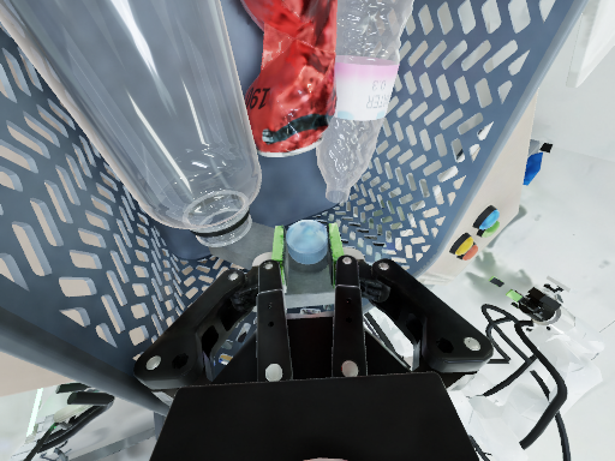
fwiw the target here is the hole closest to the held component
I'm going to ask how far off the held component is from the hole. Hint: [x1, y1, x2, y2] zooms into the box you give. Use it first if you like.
[260, 170, 390, 300]
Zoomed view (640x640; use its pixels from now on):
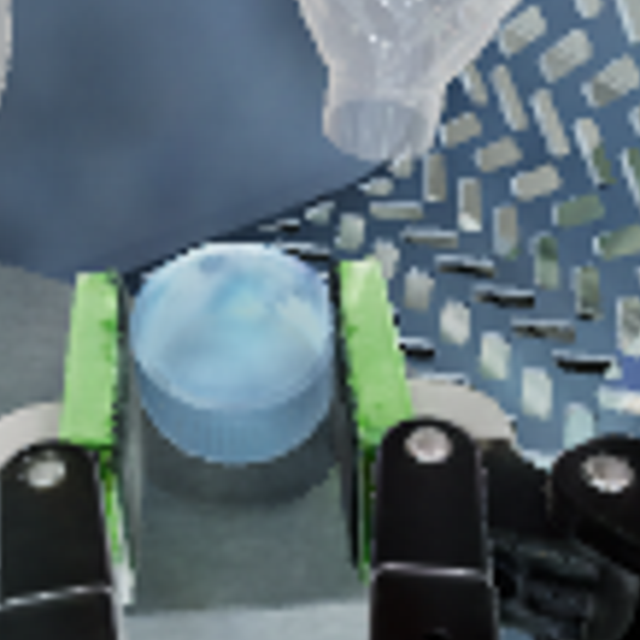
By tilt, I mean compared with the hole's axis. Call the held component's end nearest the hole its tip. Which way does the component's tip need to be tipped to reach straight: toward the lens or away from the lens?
Toward the lens, by 12.3°.
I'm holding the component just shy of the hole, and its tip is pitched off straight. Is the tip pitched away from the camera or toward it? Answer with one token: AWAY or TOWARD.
AWAY
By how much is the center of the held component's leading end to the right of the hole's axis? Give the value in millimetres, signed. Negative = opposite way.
0
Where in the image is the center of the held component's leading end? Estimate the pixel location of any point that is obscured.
[237, 384]
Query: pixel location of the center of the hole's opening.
[234, 426]
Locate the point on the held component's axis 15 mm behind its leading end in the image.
[235, 327]
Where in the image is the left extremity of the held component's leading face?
[144, 382]
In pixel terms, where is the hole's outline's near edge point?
[230, 512]
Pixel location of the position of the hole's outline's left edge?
[127, 420]
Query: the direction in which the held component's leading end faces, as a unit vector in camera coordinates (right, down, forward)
[0.02, 0.62, 0.79]
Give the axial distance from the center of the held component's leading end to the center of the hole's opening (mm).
10 mm
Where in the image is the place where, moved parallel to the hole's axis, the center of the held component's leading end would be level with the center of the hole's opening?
[235, 427]
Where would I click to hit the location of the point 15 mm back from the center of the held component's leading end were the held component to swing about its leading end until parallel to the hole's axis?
[241, 311]
